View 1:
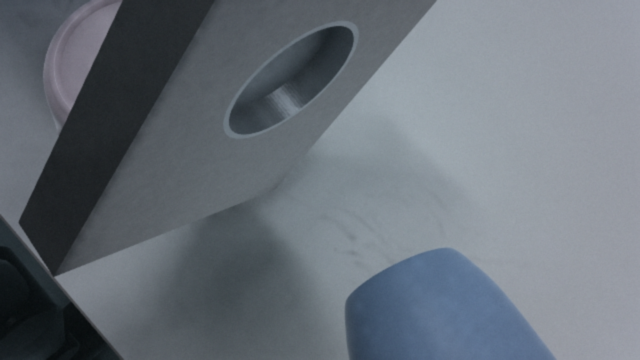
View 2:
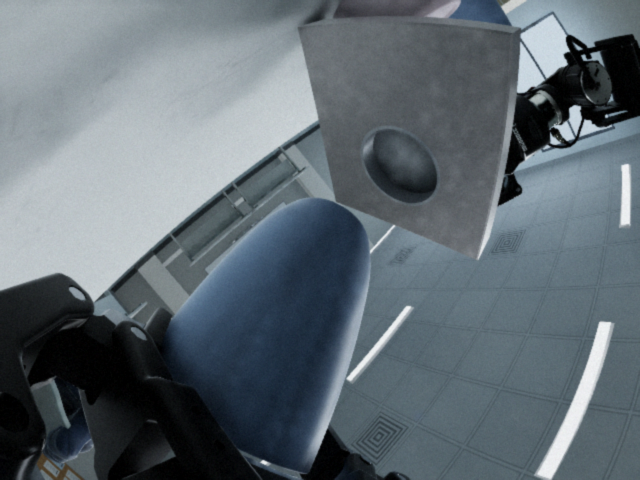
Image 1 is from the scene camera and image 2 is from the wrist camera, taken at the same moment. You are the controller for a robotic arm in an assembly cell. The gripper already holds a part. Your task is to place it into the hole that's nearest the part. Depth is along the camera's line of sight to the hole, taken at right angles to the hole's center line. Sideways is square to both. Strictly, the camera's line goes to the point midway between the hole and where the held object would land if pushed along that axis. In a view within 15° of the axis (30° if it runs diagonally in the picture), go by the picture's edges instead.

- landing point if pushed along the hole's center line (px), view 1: (265, 108)
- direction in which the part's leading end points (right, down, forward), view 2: [0.39, -0.70, 0.60]
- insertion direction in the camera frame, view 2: [0.64, -0.63, 0.44]
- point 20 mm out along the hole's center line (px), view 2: (383, 182)
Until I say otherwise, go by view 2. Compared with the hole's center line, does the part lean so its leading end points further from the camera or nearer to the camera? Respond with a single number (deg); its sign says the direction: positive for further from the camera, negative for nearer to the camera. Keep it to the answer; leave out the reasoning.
12
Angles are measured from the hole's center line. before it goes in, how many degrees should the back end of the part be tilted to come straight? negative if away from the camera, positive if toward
-12°
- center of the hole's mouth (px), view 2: (398, 167)
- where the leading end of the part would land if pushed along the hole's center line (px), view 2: (405, 154)
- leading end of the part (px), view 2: (326, 231)
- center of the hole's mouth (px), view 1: (292, 83)
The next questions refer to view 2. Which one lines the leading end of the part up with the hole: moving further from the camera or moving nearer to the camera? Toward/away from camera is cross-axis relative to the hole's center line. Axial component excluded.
further
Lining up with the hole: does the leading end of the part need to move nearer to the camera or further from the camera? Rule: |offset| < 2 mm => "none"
further
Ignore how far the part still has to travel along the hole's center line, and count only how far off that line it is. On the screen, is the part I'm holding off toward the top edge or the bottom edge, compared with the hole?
top
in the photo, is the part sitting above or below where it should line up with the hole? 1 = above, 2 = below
1
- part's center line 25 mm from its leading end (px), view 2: (306, 267)
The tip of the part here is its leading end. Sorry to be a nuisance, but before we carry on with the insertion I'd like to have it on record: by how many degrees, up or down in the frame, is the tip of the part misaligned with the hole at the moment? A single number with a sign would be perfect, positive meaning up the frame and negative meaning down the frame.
+13°
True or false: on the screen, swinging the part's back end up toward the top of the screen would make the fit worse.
False
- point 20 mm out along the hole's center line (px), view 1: (323, 120)
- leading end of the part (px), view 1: (401, 279)
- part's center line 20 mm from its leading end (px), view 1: (425, 328)
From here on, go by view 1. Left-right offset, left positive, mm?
14.9 mm
